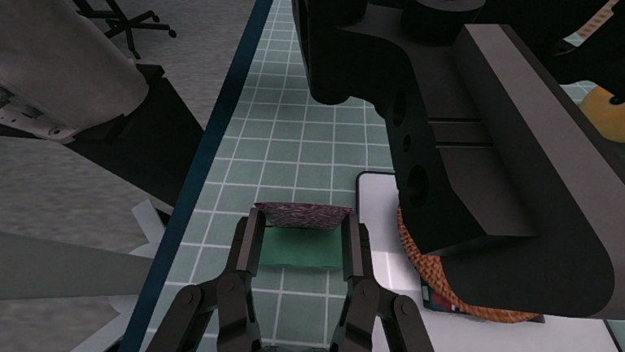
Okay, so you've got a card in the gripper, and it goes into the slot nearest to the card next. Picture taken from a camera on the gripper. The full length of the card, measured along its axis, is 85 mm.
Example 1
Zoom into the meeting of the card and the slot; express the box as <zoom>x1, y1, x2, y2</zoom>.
<zoom>240, 110, 400, 270</zoom>
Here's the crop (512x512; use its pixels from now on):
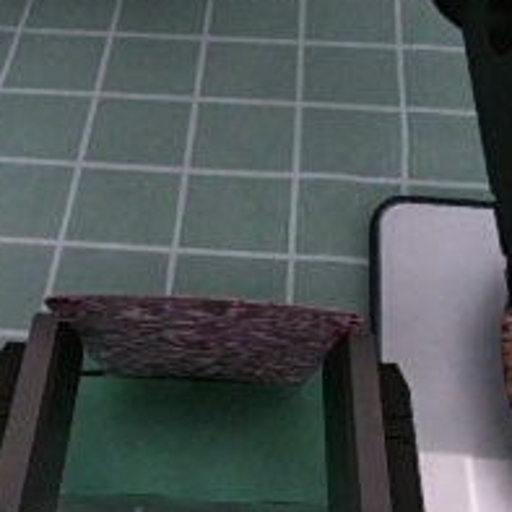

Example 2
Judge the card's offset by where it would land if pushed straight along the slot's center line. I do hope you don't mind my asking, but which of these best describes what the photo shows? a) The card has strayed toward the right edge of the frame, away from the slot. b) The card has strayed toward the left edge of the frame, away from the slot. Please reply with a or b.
a

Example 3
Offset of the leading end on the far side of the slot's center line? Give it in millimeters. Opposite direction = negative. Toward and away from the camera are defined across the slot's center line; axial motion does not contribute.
-6.3

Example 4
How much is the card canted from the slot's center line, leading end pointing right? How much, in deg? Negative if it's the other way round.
-0.9

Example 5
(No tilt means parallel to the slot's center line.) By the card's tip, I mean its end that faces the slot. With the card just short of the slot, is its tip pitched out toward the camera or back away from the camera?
Back away from the camera

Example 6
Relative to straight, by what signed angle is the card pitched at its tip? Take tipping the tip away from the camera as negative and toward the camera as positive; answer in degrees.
-6.3°
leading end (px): (204, 379)
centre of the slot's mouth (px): (165, 374)
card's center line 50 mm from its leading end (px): (204, 344)
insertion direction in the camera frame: [0.01, 0.48, 0.88]
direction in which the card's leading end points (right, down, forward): [-0.04, 0.39, 0.92]
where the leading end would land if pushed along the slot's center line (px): (204, 383)
